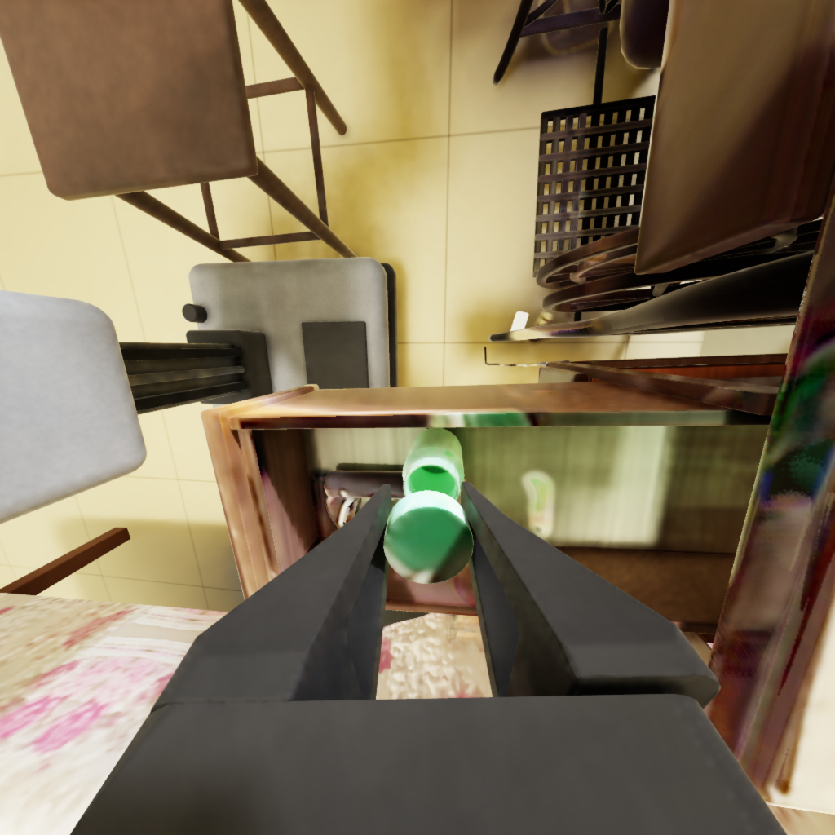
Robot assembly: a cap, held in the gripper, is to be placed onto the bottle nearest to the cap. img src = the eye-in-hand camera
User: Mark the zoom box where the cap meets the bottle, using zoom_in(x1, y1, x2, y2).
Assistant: zoom_in(330, 420, 500, 590)
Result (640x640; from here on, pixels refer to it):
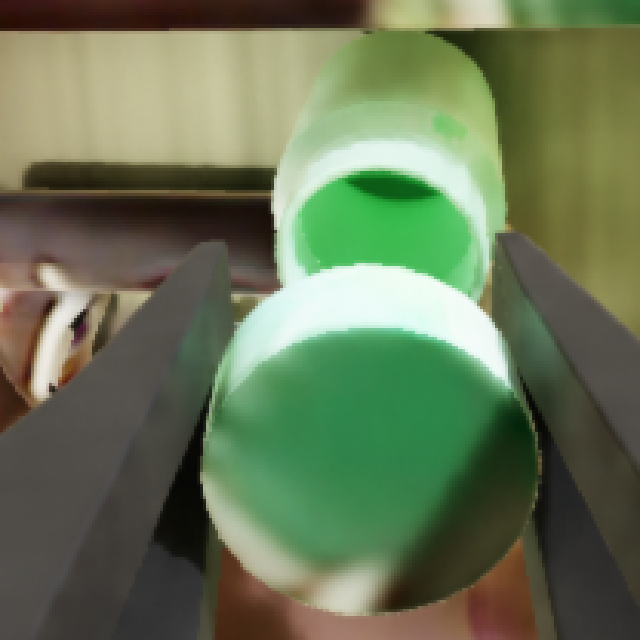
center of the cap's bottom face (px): x=366, y=400
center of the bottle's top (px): x=380, y=260
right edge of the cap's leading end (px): x=517, y=415
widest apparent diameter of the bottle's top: 218 px
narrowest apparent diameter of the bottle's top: 193 px
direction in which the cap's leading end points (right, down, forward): [0.00, -0.23, 0.97]
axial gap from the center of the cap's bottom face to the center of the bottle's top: 21.4 mm
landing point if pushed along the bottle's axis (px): x=382, y=285
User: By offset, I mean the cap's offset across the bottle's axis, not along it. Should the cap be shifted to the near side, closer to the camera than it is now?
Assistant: Yes
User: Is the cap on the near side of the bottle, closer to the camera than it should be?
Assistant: No
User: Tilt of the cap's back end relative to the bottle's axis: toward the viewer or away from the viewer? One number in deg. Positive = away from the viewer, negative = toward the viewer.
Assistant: -1.6
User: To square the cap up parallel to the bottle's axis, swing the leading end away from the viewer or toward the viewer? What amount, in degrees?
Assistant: toward, 1.6 deg
